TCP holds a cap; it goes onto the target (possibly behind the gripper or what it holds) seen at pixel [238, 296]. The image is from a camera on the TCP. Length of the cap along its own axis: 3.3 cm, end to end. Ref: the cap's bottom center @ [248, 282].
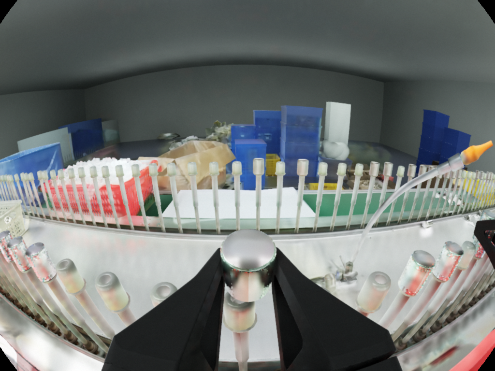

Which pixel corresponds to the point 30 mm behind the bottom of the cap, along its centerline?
[248, 250]
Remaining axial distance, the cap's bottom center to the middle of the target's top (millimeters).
15 mm
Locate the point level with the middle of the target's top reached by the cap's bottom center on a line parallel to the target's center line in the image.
[247, 297]
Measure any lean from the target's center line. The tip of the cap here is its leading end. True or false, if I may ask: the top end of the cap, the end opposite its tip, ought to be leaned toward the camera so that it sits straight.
False
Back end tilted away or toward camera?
toward
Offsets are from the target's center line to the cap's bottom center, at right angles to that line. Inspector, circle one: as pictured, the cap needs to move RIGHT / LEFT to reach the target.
Left
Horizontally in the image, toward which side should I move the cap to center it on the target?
The left.
